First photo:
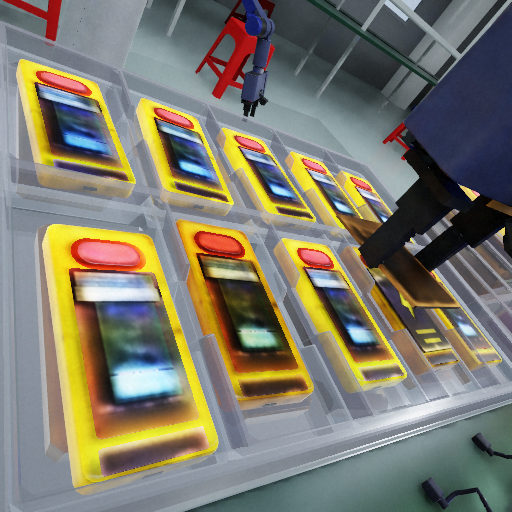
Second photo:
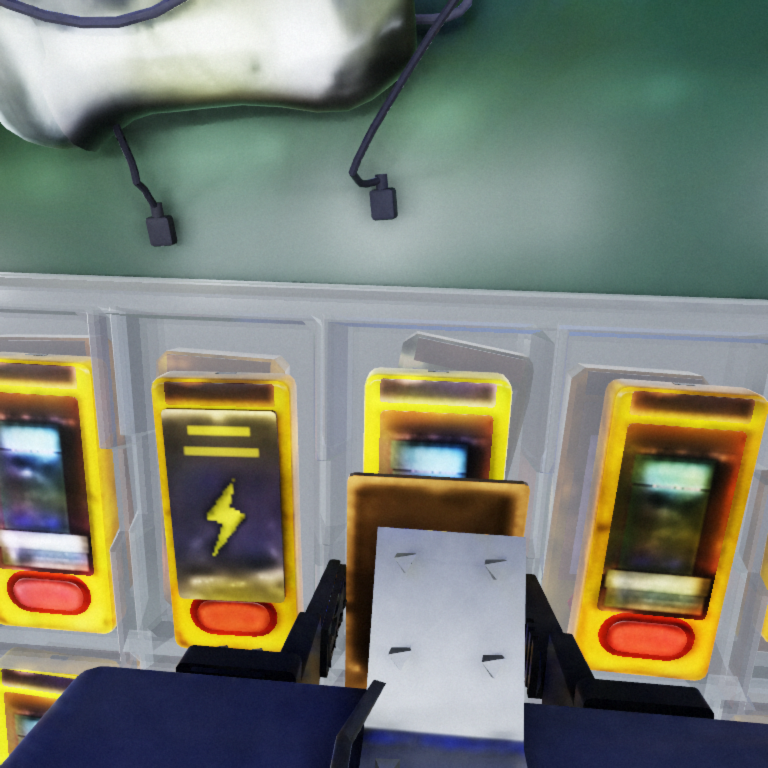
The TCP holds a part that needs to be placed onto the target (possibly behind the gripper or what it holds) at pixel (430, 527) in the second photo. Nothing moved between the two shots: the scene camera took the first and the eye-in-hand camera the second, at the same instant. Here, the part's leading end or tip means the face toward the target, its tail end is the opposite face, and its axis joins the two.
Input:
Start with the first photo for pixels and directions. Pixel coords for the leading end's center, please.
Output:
(395, 260)

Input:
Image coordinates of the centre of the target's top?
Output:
(341, 302)

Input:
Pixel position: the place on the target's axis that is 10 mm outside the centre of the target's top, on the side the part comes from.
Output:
(350, 294)

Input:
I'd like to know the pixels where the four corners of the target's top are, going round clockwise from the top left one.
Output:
(280, 236), (328, 244), (410, 376), (360, 384)

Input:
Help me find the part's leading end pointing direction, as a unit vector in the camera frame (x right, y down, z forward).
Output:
[-0.46, 0.73, 0.50]

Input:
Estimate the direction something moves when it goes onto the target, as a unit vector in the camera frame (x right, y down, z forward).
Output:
[-0.52, 0.66, 0.55]

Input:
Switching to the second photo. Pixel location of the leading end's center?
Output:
(430, 594)

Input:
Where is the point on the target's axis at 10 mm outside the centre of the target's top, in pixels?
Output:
(430, 539)

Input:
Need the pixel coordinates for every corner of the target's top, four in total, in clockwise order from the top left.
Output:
(364, 373), (513, 380), (489, 663), (358, 653)

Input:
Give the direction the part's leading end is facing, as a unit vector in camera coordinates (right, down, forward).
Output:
[0.05, -0.34, 0.94]

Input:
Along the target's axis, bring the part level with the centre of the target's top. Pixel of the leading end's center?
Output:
(429, 517)

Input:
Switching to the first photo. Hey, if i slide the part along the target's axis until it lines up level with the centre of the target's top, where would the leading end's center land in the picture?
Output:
(344, 306)

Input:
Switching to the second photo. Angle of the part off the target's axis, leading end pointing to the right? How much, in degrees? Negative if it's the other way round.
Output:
-1

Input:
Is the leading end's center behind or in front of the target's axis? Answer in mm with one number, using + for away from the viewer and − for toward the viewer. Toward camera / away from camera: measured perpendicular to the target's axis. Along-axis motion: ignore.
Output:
-4.2

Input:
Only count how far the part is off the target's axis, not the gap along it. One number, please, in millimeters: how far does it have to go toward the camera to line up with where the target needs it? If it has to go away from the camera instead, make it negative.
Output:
-4.2 mm

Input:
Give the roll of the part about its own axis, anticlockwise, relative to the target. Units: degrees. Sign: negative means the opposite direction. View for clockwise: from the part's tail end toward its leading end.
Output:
-1
